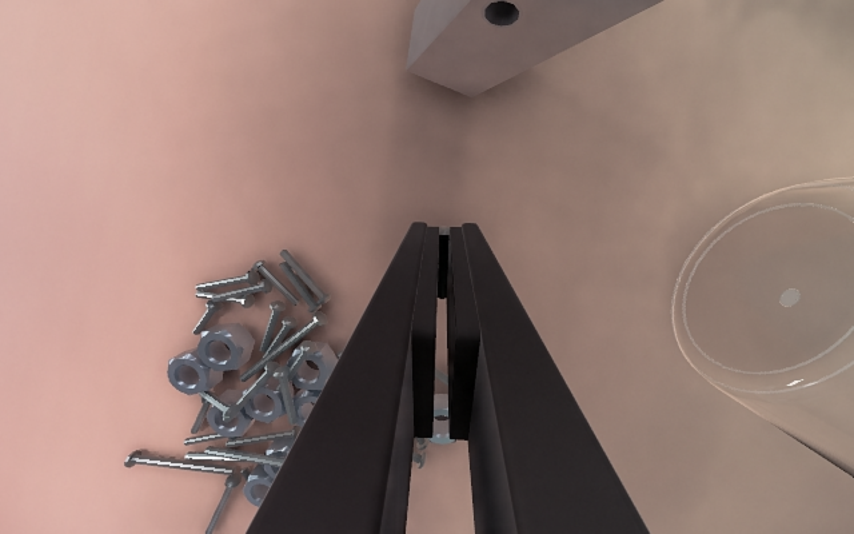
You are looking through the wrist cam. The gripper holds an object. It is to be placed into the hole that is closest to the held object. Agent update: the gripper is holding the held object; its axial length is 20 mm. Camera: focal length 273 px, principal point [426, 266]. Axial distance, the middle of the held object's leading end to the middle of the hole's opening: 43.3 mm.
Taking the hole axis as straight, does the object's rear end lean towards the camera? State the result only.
no

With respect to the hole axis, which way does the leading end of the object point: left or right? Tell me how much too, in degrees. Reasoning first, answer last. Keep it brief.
Leading end at [444, 226]
20 mm back along its center line: [442, 296]
If it were straight, that would be at [429, 301]
The difference has a component of 11.1 px right
At about 3.66 px/mm, that's 11.1 / 3.66 = 3.0 mm
Its rear end leans asin(3.0 / 20) = 9° that way, so its leading end points left
=> 9° left

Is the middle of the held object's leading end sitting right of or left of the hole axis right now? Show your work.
Leading end at [444, 226], hole at [501, 14]
Gap along the axis ≈ 43.3 mm
Pushed straight in, it lands at [483, 28]
Its miss has a component of 15.2 px left
Scale that way ≈ 4.83 px/mm
Offset = 15.2 / 4.83 = 3.1 mm
=> left

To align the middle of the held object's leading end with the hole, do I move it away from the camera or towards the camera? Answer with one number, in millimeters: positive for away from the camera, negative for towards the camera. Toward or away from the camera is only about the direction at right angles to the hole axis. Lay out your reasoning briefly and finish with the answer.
Leading end at [444, 226], hole at [501, 14]
Gap along the axis ≈ 43.3 mm
Pushed straight in, it lands at [483, 28]
Its miss has a component of 17.2 px away from the camera
Scale that way ≈ 3.31 px/mm
Offset = 17.2 / 3.31 = 5.2 mm
=> -5.2
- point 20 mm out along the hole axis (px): [479, 122]
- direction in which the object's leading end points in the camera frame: [0.01, -0.92, -0.39]
